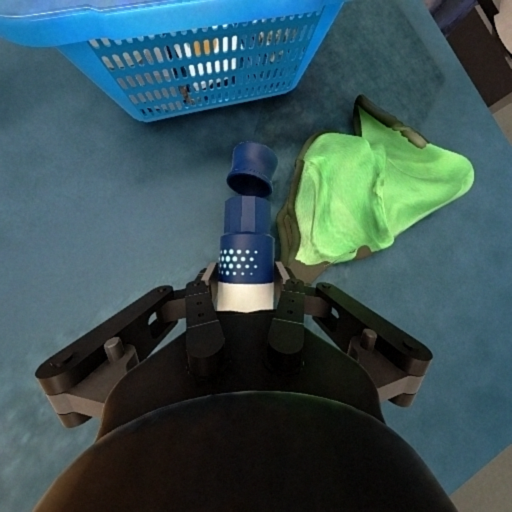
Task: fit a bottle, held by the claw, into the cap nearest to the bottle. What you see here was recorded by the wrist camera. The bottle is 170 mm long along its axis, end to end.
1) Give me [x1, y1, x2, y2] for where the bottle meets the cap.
[130, 120, 350, 340]
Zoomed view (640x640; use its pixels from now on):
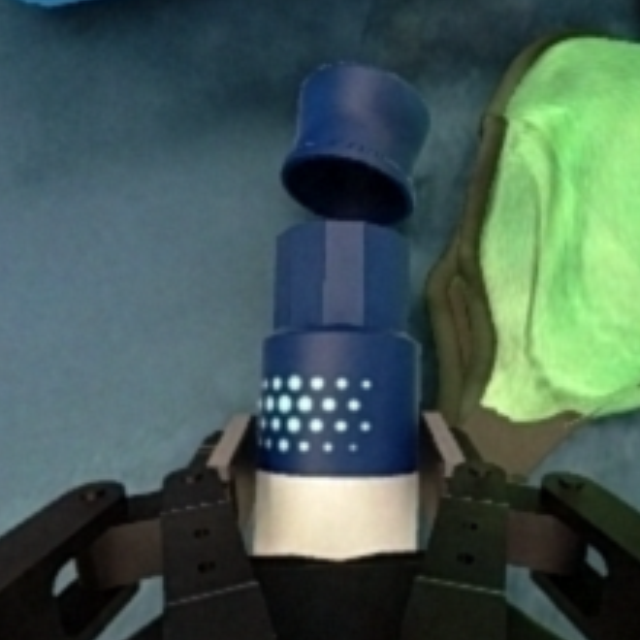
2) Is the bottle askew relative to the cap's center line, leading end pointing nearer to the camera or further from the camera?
Nearer
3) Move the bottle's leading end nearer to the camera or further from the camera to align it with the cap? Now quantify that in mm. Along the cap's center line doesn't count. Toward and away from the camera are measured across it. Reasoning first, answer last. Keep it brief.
Leading end at (342, 245), cap at (347, 196)
Gap along the axis ≈ 24.8 mm
Pushed straight in, it lands at (359, 171)
Its miss has a component of 26.7 px nearer to the camera
Scale that way ≈ 1.51 px/mm
Offset = 26.7 / 1.51 = 17.7 mm
=> 17.7 mm further
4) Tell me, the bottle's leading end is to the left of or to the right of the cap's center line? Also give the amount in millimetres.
2.2 mm right
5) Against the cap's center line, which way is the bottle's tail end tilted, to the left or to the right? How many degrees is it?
11° right
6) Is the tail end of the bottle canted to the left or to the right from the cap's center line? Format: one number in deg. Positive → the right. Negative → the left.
11
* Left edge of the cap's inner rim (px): (286, 179)
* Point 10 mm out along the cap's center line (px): (341, 222)
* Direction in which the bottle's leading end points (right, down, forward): [0.02, -1.00, 0.04]
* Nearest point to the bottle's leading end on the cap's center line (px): (332, 262)
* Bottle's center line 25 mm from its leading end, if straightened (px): (325, 322)
